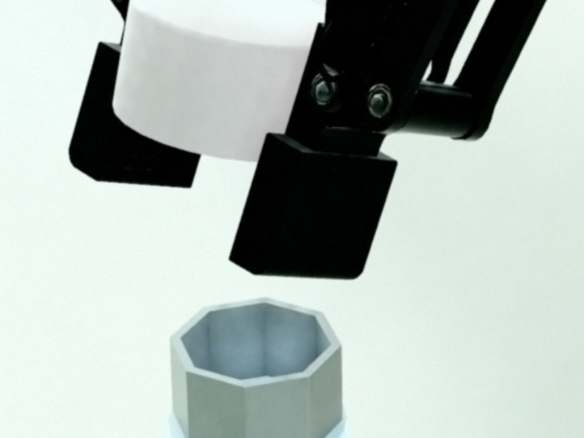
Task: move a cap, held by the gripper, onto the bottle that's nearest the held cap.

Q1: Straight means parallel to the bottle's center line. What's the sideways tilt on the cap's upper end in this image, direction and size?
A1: Right, 11°
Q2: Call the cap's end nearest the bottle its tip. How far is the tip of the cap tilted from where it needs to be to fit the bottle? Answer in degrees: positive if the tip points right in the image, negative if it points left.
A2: -11°
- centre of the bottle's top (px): [255, 341]
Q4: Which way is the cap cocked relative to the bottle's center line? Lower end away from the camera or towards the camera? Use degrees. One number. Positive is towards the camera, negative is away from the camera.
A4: 9
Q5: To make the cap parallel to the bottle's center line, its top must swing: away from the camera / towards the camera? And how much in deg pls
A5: towards, 9°
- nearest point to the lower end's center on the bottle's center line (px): [249, 108]
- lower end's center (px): [221, 122]
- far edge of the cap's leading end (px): [217, 87]
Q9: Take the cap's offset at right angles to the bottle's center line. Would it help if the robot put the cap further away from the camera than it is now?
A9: Yes
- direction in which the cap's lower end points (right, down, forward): [-0.18, 0.91, 0.36]
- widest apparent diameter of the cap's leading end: 221 px
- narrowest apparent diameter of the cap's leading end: 69 px
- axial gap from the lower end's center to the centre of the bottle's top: 37 mm
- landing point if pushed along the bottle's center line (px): [229, 355]
